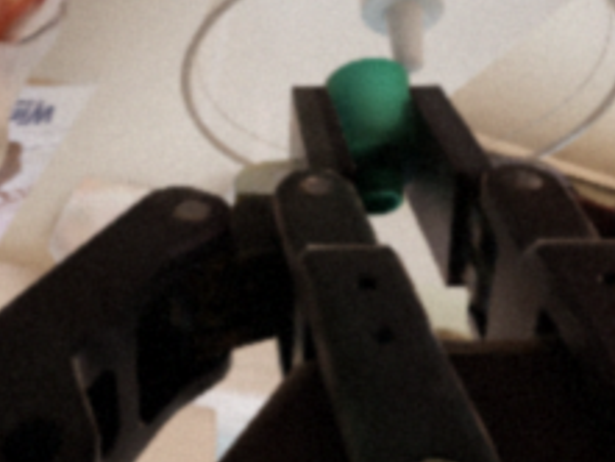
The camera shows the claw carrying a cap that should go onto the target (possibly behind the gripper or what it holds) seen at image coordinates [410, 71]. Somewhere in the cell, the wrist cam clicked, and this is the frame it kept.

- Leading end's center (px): [365, 81]
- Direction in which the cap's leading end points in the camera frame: [0.01, -0.81, 0.59]
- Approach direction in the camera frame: [0.01, -0.81, 0.59]
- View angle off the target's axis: 55°
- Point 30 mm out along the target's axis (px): [428, 203]
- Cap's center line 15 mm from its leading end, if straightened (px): [371, 145]
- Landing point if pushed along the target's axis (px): [364, 69]
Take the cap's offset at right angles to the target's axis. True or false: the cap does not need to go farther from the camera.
False
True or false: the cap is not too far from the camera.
True
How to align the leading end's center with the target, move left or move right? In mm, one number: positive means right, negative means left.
9
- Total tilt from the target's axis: 0°
